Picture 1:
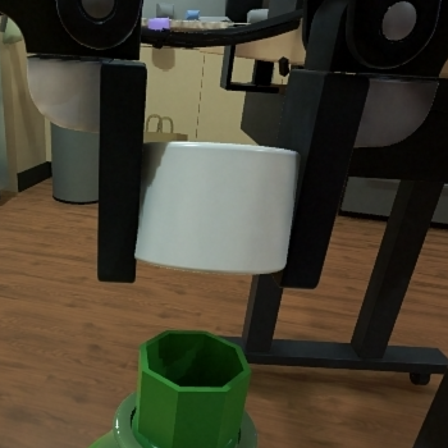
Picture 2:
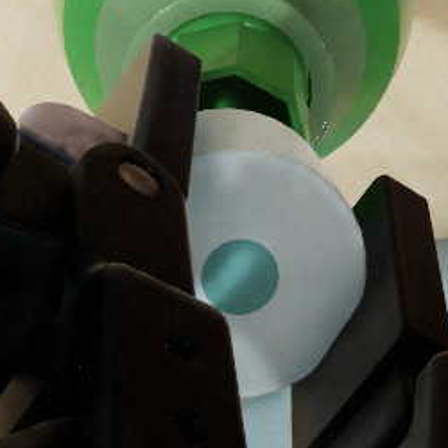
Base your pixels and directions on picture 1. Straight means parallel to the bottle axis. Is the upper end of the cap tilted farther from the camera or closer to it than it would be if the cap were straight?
farther
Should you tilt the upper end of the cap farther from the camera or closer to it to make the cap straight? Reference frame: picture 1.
closer
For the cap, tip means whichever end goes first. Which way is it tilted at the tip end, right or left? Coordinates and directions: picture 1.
right
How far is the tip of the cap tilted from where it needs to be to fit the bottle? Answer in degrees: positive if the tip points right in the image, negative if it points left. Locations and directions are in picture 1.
+2°
